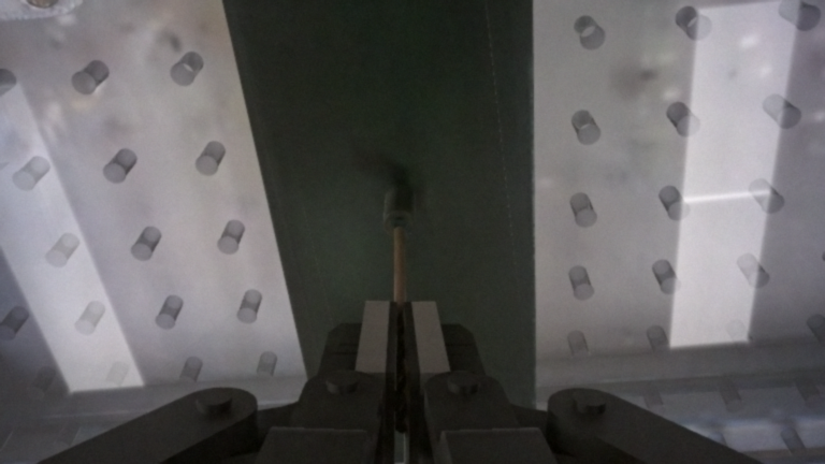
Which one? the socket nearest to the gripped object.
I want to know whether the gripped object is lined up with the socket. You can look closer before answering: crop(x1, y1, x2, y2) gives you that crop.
crop(340, 200, 470, 330)
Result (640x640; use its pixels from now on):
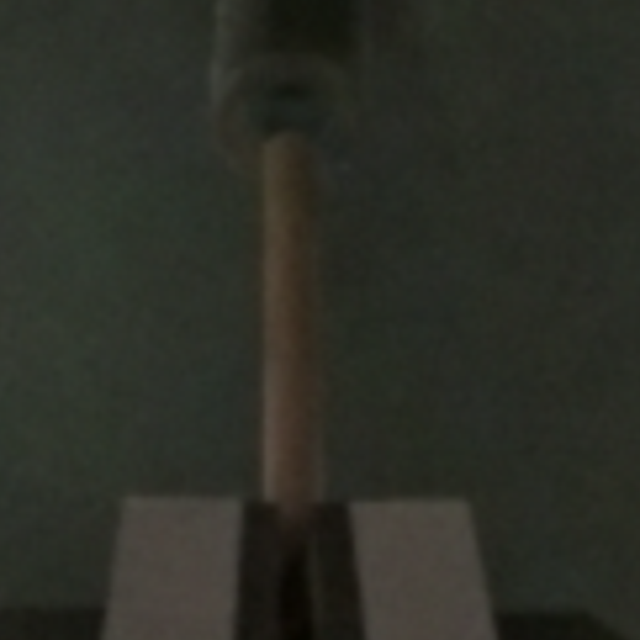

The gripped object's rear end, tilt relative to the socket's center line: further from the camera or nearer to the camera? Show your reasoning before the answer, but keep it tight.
Leading end at [290, 148]
30 mm back along its center line: [293, 570]
If it were straight, that would be at [273, 515]
The difference has a component of 56.8 px further from the camera
At about 18.79 px/mm, that's 56.8 / 18.79 = 3.0 mm
Its rear end leans asin(3.0 / 30) = 6° that way, so its leading end points nearer to the camera
Answer: further

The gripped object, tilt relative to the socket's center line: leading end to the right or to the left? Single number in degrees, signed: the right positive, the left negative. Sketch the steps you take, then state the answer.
Leading end at [290, 148]
30 mm back along its center line: [293, 570]
If it were straight, that would be at [273, 515]
The difference has a component of 22.1 px to the right
At about 23.53 px/mm, that's 22.1 / 23.53 = 0.9 mm
Its rear end leans asin(0.9 / 30) = 2° that way, so its leading end points to the left
Answer: -2

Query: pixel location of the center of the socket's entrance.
[289, 124]

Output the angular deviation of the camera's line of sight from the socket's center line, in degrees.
31

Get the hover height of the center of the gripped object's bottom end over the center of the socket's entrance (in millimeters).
2.6

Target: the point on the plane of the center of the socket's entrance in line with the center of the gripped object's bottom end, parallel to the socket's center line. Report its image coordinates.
[291, 121]

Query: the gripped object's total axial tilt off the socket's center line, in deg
6
